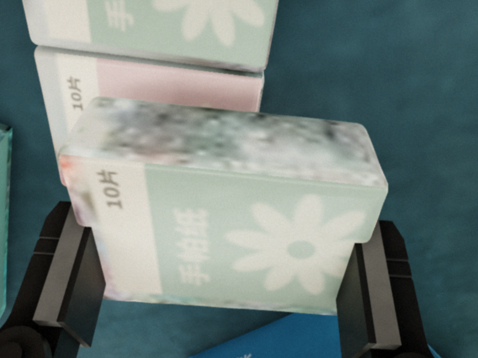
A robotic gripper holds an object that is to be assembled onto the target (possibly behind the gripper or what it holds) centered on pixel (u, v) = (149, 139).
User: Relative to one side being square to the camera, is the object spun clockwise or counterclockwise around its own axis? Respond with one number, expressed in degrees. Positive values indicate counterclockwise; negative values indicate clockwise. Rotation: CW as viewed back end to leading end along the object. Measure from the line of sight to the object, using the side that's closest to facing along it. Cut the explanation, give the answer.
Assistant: 2
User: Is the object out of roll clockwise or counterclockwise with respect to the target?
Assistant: counterclockwise
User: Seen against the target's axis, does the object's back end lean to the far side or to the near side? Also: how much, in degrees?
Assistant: far side, 1°
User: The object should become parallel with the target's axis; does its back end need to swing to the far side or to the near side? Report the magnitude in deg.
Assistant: near side, 1°
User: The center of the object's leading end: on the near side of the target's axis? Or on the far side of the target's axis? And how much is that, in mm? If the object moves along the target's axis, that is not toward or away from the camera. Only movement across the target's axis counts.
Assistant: near side, 7 mm
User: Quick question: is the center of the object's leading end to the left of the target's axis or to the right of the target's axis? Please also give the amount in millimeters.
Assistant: right, 27 mm
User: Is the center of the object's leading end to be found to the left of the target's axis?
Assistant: no
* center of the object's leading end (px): [226, 178]
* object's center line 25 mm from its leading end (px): [221, 242]
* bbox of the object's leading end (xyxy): [95, 95, 356, 242]
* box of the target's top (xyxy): [32, 52, 263, 207]
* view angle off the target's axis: 36°
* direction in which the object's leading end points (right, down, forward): [0.06, -0.62, 0.78]
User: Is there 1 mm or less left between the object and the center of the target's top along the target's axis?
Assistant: no
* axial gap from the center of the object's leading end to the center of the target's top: 21 mm
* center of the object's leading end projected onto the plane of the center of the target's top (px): [229, 140]
